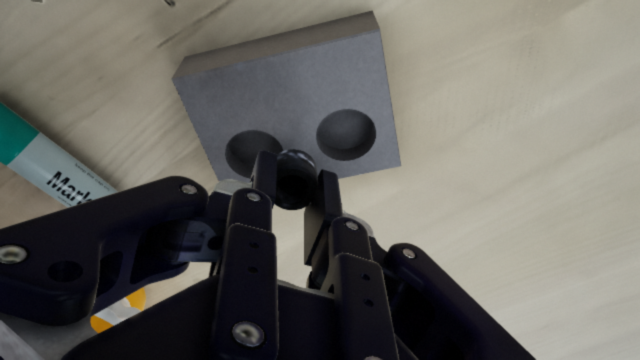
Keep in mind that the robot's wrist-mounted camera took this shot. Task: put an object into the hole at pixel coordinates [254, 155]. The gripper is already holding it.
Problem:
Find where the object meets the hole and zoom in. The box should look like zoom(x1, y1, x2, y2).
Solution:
zoom(170, 20, 420, 270)
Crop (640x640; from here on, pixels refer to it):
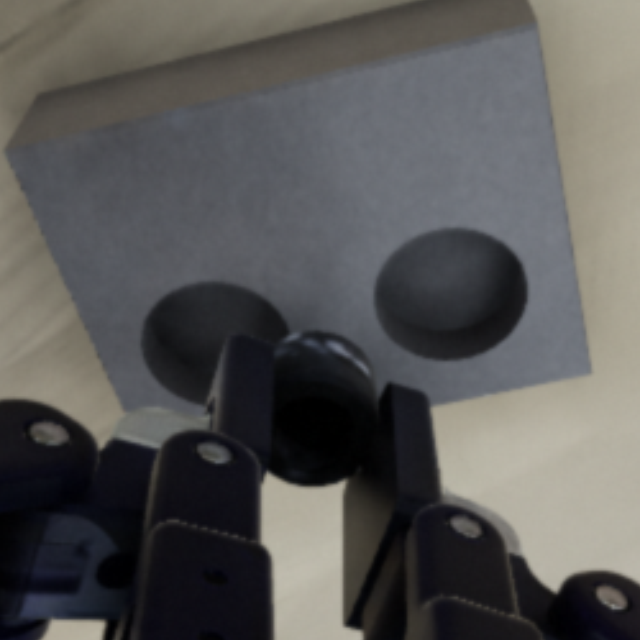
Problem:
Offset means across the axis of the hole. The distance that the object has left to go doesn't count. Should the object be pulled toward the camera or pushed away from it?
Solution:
pushed
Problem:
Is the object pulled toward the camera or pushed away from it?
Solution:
pulled
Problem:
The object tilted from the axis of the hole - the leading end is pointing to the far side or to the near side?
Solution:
far side
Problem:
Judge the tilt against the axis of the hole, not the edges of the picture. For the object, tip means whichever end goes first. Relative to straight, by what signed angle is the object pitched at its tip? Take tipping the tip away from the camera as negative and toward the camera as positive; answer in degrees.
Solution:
-9°
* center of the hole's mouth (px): (216, 347)
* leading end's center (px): (314, 387)
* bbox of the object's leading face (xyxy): [252, 331, 376, 441]
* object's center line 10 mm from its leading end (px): (313, 415)
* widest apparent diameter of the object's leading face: 124 px
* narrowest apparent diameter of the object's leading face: 110 px
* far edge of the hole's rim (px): (211, 407)
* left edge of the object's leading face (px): (252, 380)
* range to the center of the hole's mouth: 20.2 cm
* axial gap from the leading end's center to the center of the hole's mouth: 13.2 mm
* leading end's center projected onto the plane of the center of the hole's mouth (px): (316, 344)
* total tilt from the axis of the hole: 9 deg
